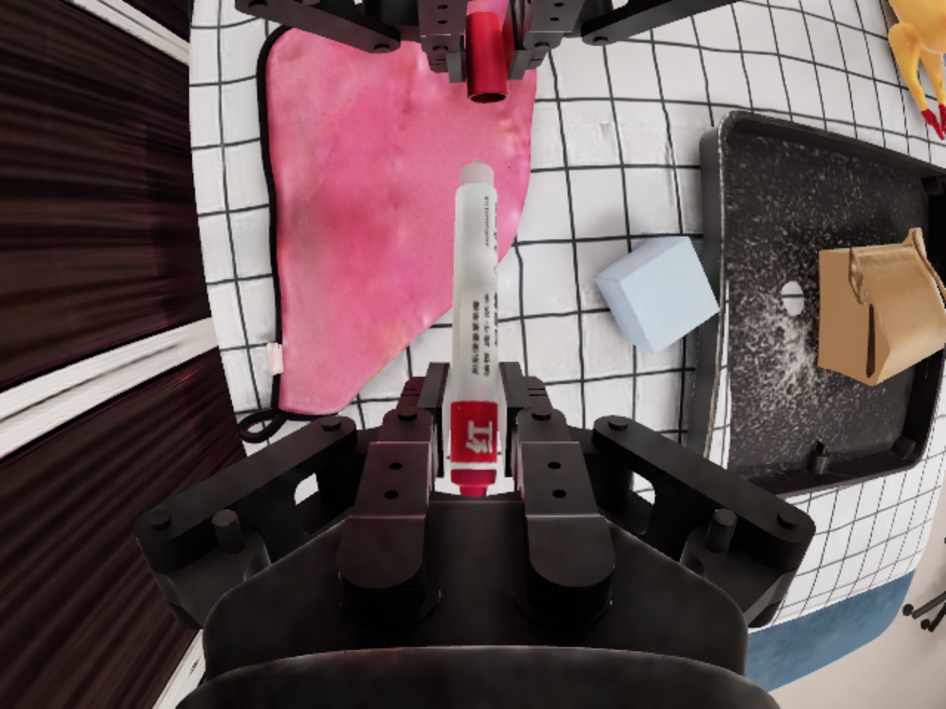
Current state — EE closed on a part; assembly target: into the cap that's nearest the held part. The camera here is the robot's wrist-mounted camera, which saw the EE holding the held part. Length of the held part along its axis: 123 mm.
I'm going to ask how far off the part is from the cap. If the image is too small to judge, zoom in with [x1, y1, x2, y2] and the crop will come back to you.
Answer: [370, 40, 590, 260]
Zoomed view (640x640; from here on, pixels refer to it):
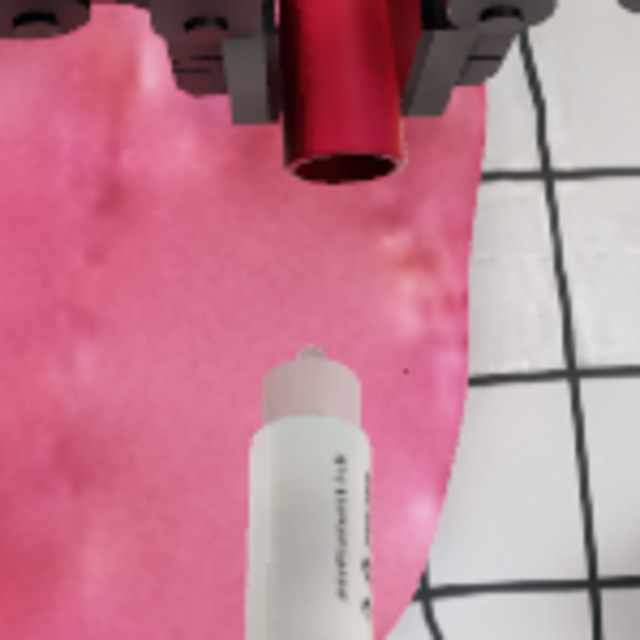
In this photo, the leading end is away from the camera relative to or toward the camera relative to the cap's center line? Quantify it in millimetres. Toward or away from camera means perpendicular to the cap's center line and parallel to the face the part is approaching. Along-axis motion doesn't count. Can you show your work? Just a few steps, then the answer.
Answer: Leading end at [311, 347], cap at [344, 168]
Gap along the axis ≈ 25.1 mm
Pushed straight in, it lands at [299, 170]
Its miss has a component of 1.5 px toward the camera
Scale that way ≈ 2.05 px/mm
Offset = 1.5 / 2.05 = 0.7 mm
Answer: Toward, 0.7 mm
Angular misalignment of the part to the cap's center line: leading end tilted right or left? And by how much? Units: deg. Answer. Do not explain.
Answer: Right, 3°
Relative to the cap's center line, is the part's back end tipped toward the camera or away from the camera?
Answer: Toward
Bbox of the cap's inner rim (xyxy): [293, 153, 397, 183]
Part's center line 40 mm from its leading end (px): [309, 618]
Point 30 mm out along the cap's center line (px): [360, 382]
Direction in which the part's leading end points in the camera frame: [0.01, -0.98, 0.22]
